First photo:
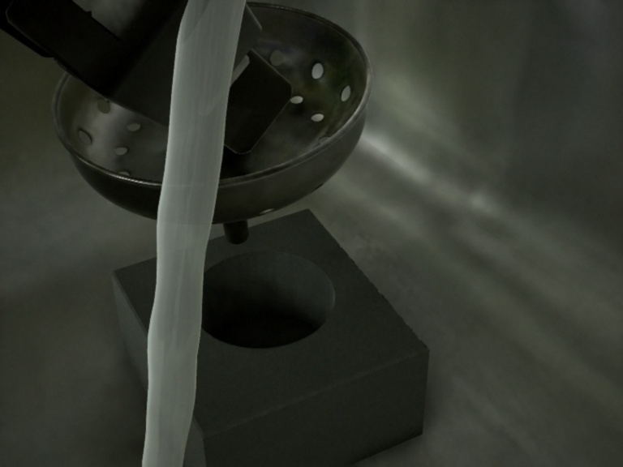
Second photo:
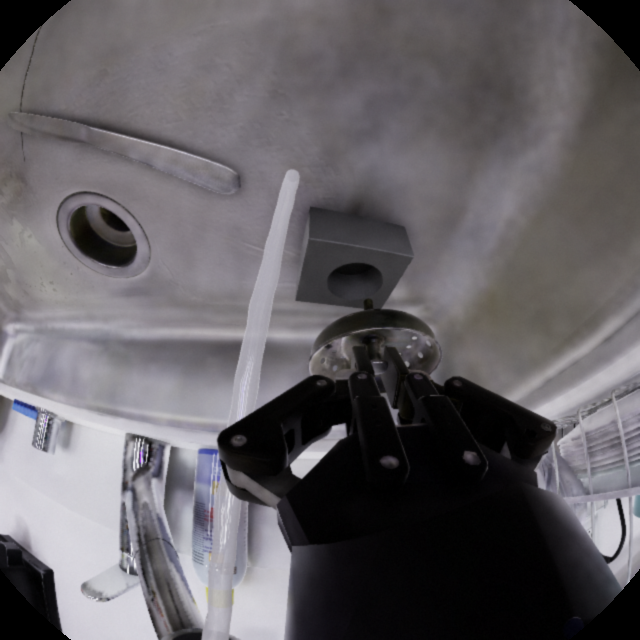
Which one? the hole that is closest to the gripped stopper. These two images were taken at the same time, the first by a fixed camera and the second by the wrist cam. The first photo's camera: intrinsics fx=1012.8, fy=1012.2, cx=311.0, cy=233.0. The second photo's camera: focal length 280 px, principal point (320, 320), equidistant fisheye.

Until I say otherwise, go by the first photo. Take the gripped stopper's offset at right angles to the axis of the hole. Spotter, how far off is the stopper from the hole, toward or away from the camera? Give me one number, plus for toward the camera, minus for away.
-4.8 mm
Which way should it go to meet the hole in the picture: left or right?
Right
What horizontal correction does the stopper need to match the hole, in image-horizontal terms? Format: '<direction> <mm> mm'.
right 5.9 mm
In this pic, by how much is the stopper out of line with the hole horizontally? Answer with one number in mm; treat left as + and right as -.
+5.9 mm
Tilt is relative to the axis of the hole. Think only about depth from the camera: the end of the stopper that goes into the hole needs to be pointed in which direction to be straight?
Toward the camera
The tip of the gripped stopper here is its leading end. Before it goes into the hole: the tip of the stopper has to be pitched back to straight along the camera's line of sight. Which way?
Toward the lens
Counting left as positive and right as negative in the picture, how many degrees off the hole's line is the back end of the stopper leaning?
3.9°
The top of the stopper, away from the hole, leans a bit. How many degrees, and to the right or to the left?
3.9° to the left
